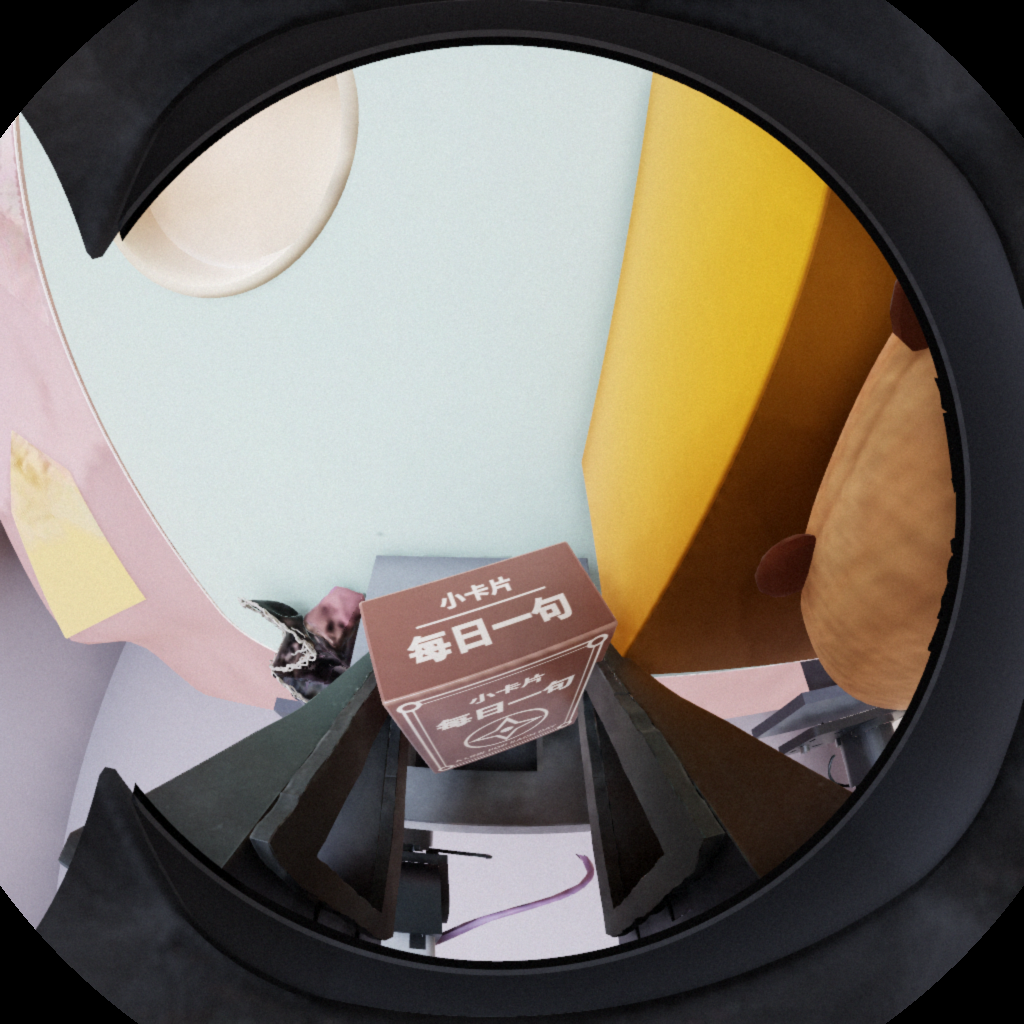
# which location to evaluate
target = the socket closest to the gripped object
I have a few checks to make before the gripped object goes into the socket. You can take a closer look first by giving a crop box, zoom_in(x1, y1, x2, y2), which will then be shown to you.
zoom_in(370, 520, 680, 830)
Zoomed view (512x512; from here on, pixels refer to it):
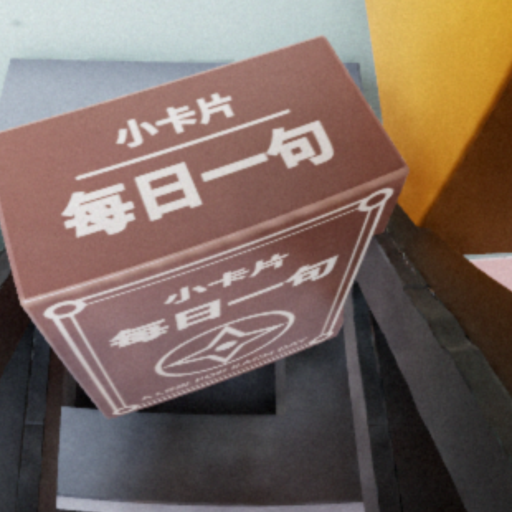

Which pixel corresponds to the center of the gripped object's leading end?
(203, 327)

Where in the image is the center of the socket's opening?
(164, 352)

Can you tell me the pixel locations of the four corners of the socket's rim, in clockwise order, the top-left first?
(55, 287), (282, 294), (286, 414), (41, 404)

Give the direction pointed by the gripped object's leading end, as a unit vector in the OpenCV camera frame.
[-0.01, 0.71, 0.71]

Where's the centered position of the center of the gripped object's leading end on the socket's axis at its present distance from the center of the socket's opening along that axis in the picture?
(157, 328)

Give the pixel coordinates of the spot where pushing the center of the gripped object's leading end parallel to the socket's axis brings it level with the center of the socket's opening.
(205, 351)

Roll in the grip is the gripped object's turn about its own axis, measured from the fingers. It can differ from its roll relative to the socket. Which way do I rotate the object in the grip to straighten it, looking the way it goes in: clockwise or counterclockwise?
clockwise

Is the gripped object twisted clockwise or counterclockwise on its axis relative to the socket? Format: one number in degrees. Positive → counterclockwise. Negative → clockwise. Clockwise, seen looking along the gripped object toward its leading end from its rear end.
+22

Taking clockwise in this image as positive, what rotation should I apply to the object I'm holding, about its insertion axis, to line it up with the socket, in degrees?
+22°

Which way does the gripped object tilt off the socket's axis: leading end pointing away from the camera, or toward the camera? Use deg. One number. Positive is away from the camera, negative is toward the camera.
0
